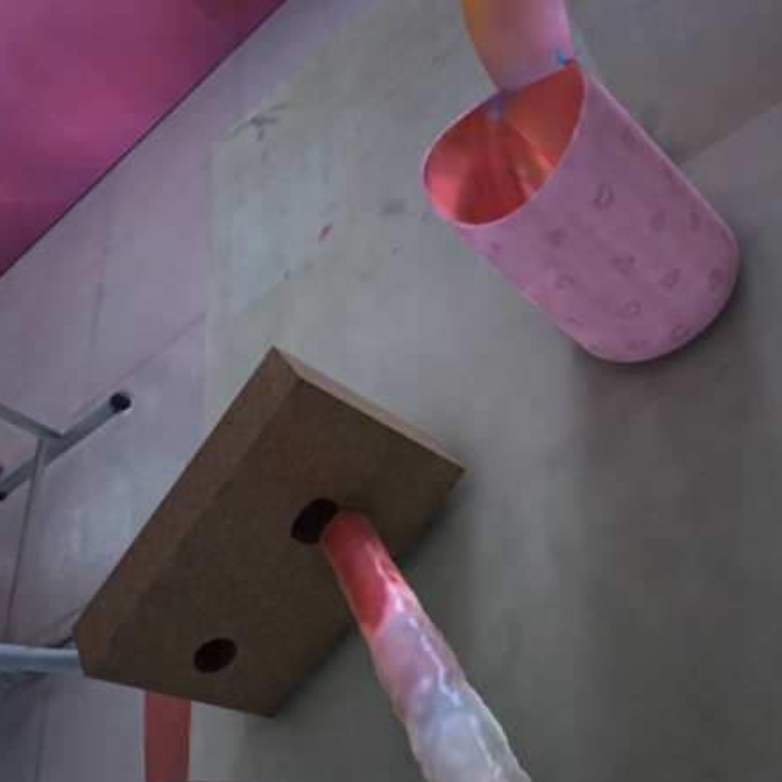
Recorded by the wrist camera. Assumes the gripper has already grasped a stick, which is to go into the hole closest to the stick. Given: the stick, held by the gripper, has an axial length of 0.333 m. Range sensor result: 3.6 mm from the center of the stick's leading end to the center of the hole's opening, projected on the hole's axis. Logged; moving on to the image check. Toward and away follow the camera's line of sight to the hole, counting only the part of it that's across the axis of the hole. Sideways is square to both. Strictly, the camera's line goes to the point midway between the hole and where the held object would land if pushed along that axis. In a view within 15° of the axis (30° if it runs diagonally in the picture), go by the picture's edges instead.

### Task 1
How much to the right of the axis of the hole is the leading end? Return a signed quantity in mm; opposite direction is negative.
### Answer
6.8
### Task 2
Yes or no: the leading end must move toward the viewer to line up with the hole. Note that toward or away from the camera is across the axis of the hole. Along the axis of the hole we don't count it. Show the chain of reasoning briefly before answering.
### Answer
Leading end at [344, 531], hole at [315, 521]
Gap along the axis ≈ 3.6 mm
Pushed straight in, it lands at [340, 525]
Its miss has a component of 17.9 px away from the viewer
Scale that way ≈ 1.95 px/mm
Offset = 17.9 / 1.95 = 9.2 mm
=> Yes
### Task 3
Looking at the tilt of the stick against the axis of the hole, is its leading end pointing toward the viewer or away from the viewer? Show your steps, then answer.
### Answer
If it were straight, the stick would be seen about 45° from end-on
It's seen about 33° from end-on
Its rear end leans 45 - 33 = 12° toward the viewer, so its leading end points away from the viewer
=> Away
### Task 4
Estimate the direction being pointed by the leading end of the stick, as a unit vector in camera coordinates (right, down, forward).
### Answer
[-0.27, -0.35, 0.90]
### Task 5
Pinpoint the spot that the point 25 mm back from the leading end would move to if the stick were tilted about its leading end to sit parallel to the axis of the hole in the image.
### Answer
[374, 572]
